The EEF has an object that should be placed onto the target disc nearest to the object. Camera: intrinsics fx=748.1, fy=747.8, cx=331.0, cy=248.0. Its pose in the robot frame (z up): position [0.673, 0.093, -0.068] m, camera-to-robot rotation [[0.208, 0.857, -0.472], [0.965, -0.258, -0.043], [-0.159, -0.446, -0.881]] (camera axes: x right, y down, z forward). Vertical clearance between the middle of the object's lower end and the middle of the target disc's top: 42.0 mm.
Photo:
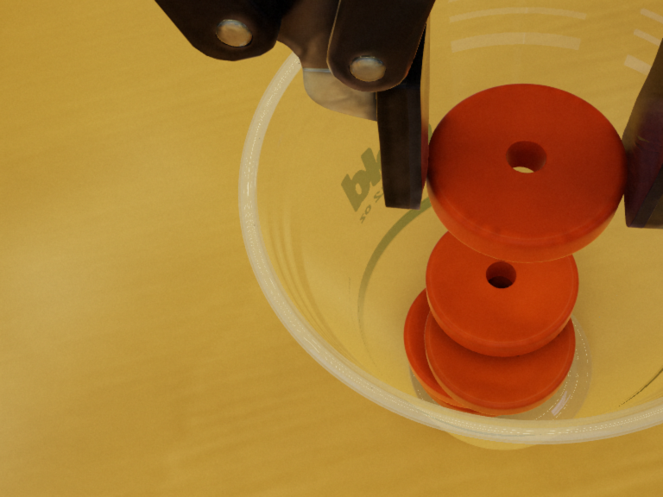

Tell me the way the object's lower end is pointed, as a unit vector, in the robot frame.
[0.02, -0.06, -1.00]
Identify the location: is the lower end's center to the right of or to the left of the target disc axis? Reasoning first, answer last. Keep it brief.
Lower end at (520, 182), target disc at (501, 274)
Gap along the axis ≈ 42.0 mm
Pushed straight on, it lands at (509, 270)
Its miss has a component of 8.2 px to the right
Scale that way ≈ 4.09 px/mm
Offset = 8.2 / 4.09 = 2.0 mm
Final answer: right
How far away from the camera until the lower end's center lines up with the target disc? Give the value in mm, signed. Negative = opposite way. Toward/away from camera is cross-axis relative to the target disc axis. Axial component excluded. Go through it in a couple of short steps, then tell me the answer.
Lower end at (520, 182), target disc at (501, 274)
Gap along the axis ≈ 42.0 mm
Pushed straight on, it lands at (509, 270)
Its miss has a component of 5.5 px further from the camera
Scale that way ≈ 3.61 px/mm
Offset = 5.5 / 3.61 = 1.5 mm
Final answer: -1.5
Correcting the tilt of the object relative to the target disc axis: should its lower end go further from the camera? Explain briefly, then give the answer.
If it were straight, the object would be seen about 32° from end-on
It's seen about 34° from end-on
Its rear end leans 34 - 32 = 2° further from the camera, so its lower end points nearer to the camera
Final answer: yes
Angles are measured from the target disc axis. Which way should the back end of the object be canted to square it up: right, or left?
It should be canted left.
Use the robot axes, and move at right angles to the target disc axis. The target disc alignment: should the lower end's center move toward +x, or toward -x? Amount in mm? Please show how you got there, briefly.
Move to the right ≈ -2.0 mm, along [0.40, 0.92, 0.00]
Move further from the camera ≈ -1.5 mm, along [-0.92, 0.40, 0.00]
x: -2.0 × 0.4 + -1.5 × -0.92 = 0.6 mm
Final answer: +x, 0.6 mm
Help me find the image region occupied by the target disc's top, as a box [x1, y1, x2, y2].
[426, 209, 578, 345]
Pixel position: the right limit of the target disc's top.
(579, 283)
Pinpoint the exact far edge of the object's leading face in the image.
(528, 109)
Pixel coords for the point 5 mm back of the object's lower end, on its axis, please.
(523, 168)
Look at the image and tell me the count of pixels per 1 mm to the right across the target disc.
4.1
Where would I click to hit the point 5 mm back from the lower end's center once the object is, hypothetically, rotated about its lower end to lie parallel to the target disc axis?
(522, 169)
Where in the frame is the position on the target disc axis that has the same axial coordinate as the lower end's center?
(509, 188)
